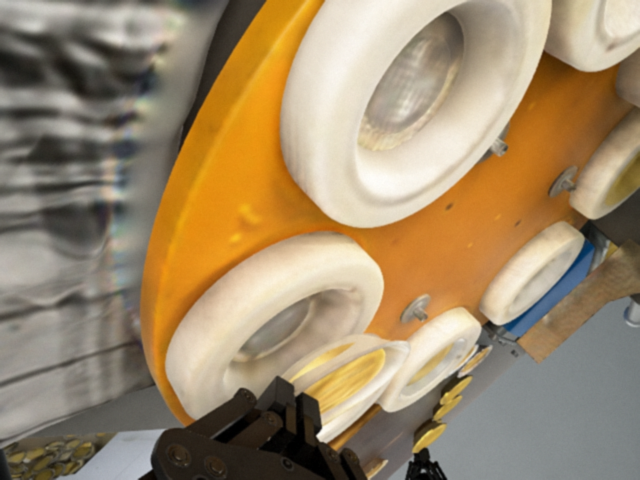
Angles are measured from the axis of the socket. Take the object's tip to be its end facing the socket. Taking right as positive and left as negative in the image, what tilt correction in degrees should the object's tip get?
-6.2°
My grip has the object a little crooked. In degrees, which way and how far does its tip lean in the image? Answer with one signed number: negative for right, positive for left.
-6.2°
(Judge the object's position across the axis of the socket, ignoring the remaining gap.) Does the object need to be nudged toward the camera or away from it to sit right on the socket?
Toward it
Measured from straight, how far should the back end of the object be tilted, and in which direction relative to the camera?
2.9°, toward the camera
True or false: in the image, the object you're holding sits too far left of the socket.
False
